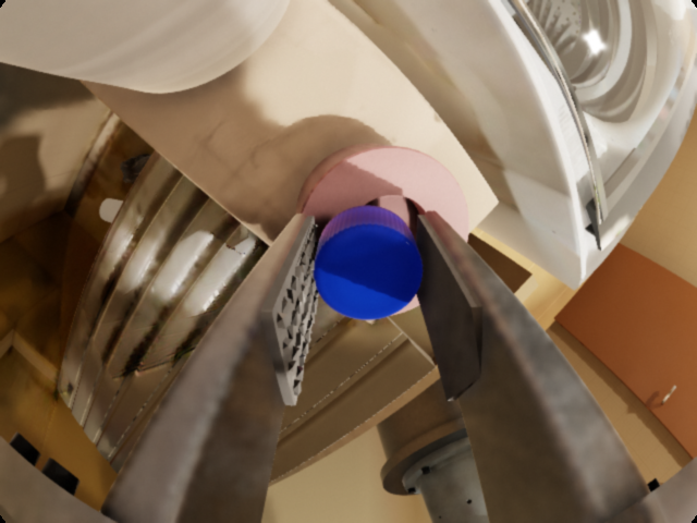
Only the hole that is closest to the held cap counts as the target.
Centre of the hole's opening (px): (390, 240)
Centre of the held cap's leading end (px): (366, 251)
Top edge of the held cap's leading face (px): (367, 205)
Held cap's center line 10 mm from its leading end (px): (367, 266)
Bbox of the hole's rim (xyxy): [344, 195, 431, 281]
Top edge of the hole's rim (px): (392, 195)
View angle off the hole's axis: 27 deg
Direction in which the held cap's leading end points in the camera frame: [0.03, -0.47, 0.88]
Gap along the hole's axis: 6.3 mm
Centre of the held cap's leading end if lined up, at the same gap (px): (396, 246)
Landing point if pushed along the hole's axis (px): (362, 244)
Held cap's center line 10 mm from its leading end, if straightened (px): (374, 264)

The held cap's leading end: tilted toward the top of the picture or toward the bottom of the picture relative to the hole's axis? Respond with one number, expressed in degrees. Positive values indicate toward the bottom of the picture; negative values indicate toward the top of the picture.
-4

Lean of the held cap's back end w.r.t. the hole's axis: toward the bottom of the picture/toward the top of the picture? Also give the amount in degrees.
Down, 4 deg

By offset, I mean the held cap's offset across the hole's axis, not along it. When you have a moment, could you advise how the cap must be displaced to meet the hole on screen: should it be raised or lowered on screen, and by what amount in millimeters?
Raised, 1.0 mm

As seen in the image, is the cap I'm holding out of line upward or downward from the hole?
downward

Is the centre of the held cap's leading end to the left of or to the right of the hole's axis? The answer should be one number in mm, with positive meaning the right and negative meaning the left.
-9.9

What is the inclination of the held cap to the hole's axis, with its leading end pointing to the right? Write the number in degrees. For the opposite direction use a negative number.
11
